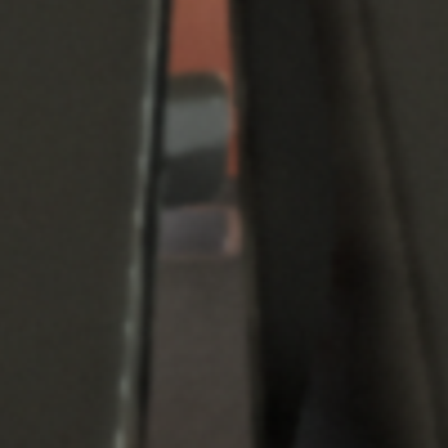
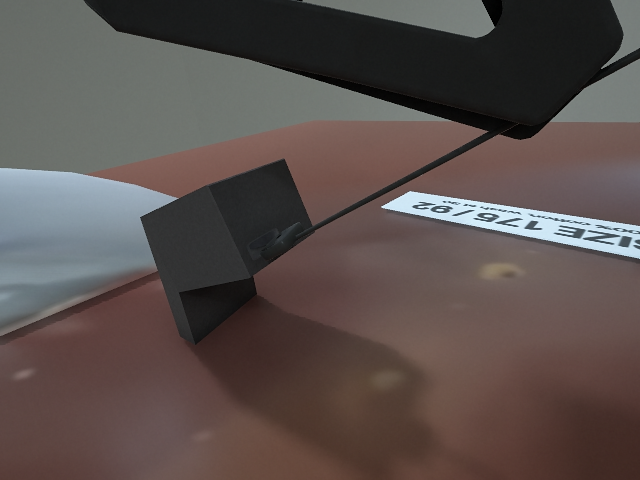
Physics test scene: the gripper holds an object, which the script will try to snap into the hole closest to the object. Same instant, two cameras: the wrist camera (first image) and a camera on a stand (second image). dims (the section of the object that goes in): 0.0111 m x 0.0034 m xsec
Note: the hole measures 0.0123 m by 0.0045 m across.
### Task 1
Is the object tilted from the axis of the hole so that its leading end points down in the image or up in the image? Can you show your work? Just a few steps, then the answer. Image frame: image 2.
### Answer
Leading end at (270, 248)
50 mm back along its center line: (421, 166)
If it were straight, that would be at (442, 203)
The difference has a component of 40.0 px up in the image
At about 5.04 px/mm, that's 40.0 / 5.04 = 7.9 mm
Its back end leans asin(7.9 / 50) = 9° that way, so its leading end points down in the image
=> down
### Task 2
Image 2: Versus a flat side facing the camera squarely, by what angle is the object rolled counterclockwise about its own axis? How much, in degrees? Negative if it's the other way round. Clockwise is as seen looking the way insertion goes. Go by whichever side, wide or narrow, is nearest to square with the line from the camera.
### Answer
13
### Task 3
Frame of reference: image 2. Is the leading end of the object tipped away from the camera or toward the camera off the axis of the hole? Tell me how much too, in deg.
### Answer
away, 5°
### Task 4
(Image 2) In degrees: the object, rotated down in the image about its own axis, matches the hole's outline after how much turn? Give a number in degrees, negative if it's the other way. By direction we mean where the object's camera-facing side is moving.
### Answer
-10
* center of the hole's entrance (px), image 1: (140, 232)
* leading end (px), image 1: (145, 199)
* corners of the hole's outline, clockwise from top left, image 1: (54, 211), (228, 208), (228, 254), (48, 257)
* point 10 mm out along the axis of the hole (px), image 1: (142, 115)
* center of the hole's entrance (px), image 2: (265, 243)
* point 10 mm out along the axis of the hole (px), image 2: (290, 236)
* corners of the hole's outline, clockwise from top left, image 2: (248, 244), (274, 228), (280, 242), (254, 259)
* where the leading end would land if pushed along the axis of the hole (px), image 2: (266, 248)
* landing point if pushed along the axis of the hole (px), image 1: (145, 216)
